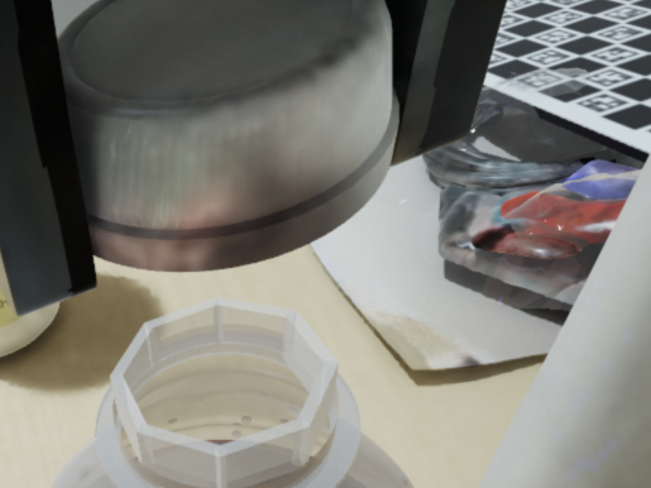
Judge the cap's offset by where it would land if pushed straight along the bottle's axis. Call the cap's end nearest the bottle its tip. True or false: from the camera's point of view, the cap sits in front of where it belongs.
False

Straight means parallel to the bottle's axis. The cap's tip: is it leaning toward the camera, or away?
away

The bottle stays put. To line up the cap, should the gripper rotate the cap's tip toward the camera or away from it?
Rotate the tip 2° toward the camera.

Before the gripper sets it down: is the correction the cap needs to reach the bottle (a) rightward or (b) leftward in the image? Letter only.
a
